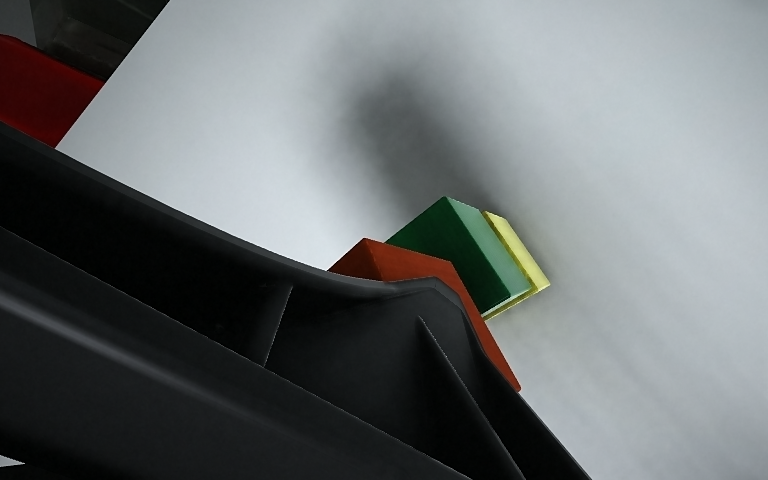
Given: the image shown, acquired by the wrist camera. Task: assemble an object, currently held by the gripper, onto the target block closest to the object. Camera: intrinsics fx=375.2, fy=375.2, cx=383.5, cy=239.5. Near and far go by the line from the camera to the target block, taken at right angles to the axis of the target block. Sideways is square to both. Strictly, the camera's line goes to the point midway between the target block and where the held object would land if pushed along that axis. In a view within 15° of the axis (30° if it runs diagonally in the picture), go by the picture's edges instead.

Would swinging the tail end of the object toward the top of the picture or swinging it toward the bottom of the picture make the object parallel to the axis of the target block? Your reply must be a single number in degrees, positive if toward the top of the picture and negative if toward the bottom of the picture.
-11
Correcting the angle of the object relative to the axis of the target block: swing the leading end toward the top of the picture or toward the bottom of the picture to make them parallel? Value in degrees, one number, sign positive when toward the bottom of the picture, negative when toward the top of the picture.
-11
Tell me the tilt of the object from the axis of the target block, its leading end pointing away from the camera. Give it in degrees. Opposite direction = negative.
-6
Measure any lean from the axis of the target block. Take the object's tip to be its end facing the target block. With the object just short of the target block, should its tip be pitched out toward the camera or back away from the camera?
Back away from the camera
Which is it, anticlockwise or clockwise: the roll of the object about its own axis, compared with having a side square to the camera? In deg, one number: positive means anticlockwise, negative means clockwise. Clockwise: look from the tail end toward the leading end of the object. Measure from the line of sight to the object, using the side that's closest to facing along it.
+22
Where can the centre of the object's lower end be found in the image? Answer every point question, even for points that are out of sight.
(430, 352)
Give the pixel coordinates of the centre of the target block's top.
(428, 275)
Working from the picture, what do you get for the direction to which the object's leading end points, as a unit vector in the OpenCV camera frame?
[0.63, 0.18, 0.76]
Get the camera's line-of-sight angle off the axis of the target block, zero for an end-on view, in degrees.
24
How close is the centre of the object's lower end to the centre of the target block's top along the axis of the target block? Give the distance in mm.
18 mm
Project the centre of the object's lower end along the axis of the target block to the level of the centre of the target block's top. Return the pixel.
(447, 342)
